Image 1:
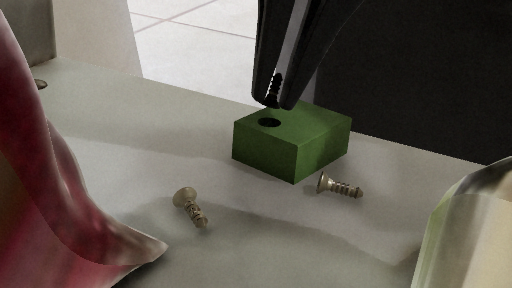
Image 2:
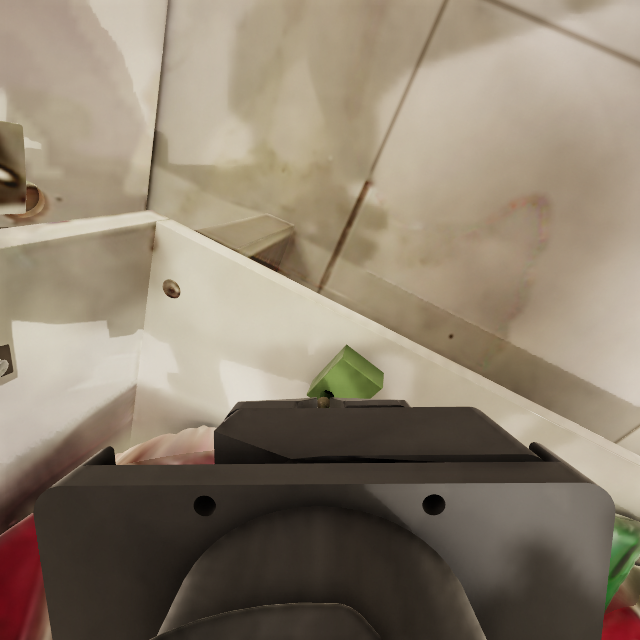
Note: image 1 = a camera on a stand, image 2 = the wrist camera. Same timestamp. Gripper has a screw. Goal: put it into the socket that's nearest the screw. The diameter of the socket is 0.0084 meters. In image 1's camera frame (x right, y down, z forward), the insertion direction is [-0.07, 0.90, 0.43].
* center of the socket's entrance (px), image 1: [269, 122]
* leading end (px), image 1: [268, 106]
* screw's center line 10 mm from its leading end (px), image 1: [277, 78]
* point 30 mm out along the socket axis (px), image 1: [276, 39]
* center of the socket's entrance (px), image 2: [326, 396]
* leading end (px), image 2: [323, 403]
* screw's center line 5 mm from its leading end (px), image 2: [323, 407]
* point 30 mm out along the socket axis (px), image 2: [313, 437]
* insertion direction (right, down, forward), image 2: [0.23, -0.40, 0.89]
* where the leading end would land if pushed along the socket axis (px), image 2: [326, 396]
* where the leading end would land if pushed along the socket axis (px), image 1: [267, 121]
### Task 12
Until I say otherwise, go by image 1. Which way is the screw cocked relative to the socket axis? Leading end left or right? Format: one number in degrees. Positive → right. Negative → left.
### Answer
-12
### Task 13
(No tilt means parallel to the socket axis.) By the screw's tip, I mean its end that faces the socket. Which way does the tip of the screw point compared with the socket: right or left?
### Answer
Left
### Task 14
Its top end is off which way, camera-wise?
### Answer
Away from the camera.
